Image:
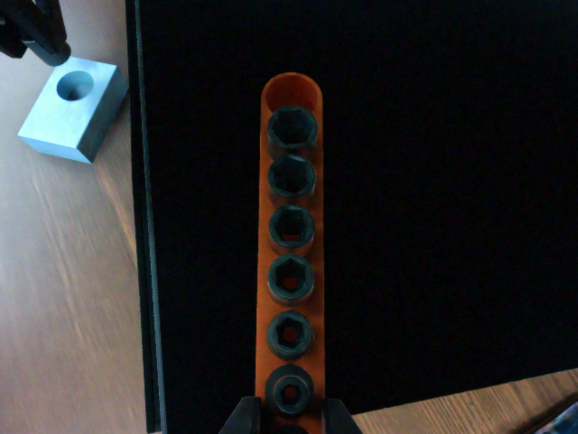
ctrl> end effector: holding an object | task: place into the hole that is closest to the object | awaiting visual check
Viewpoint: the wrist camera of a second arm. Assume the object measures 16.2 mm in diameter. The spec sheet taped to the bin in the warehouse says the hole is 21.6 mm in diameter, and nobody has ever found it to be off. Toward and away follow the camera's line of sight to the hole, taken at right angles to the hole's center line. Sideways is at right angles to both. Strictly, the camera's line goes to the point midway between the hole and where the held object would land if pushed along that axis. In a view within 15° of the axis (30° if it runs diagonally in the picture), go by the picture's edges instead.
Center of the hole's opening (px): [75, 85]
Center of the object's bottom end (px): [57, 54]
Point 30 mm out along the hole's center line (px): [44, 46]
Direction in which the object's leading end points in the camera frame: [0.10, 0.26, 0.96]
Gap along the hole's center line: 17.8 mm
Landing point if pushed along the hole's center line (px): [74, 76]
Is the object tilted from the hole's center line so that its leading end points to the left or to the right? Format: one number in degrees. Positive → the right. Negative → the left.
7
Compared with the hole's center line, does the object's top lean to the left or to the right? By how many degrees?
7 degrees left
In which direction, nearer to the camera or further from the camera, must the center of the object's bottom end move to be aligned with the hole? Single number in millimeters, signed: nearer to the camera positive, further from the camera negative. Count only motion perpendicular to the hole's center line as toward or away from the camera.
5.7
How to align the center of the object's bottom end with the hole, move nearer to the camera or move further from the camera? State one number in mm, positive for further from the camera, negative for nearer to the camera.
-5.7
